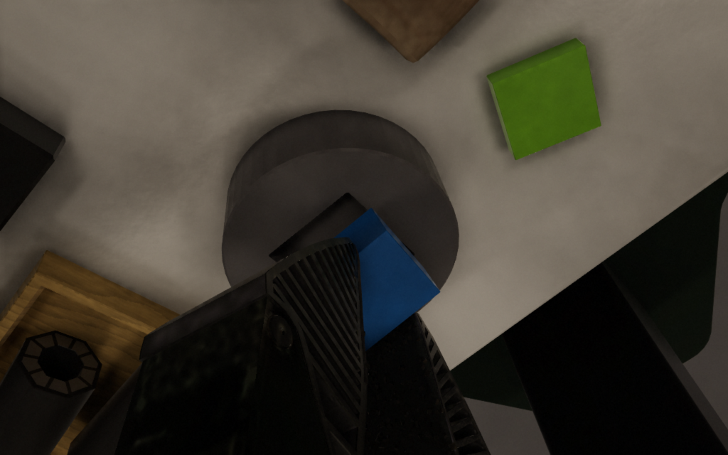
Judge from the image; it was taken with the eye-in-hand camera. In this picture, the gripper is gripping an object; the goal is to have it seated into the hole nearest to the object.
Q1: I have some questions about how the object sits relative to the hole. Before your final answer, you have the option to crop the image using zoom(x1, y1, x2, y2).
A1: zoom(270, 90, 550, 370)
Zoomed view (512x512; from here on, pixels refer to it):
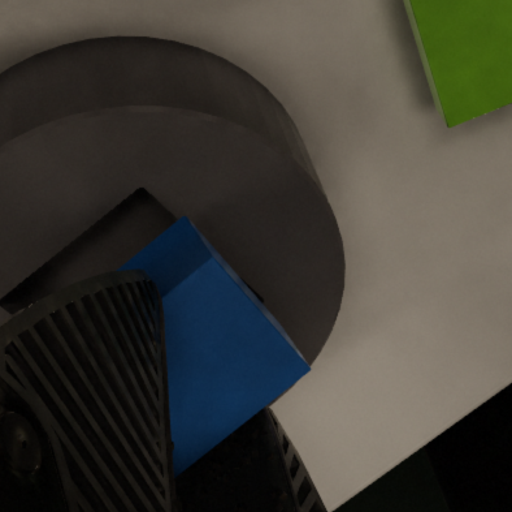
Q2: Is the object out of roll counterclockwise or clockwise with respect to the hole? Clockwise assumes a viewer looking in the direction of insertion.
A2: clockwise
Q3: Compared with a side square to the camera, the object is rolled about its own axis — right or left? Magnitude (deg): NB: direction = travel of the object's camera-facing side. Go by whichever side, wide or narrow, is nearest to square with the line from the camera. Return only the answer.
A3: left, 12.6°
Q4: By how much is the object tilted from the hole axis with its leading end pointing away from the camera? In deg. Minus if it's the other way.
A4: 4.9
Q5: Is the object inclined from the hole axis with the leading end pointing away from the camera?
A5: yes
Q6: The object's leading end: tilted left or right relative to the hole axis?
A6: left
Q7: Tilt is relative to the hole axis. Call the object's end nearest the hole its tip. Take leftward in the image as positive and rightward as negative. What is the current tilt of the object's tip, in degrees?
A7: 10.4°
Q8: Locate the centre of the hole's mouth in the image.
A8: (132, 301)
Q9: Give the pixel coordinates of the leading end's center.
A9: (165, 326)
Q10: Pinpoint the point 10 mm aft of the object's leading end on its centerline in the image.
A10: (187, 366)
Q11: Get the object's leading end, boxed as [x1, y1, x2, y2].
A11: [42, 213, 280, 429]
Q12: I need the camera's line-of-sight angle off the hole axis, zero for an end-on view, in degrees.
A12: 37.5°
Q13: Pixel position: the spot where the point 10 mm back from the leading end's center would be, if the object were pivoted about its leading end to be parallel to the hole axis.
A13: (174, 374)
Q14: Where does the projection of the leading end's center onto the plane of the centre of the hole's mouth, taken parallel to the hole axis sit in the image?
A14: (160, 296)
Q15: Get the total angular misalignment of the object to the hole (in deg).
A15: 11.5°
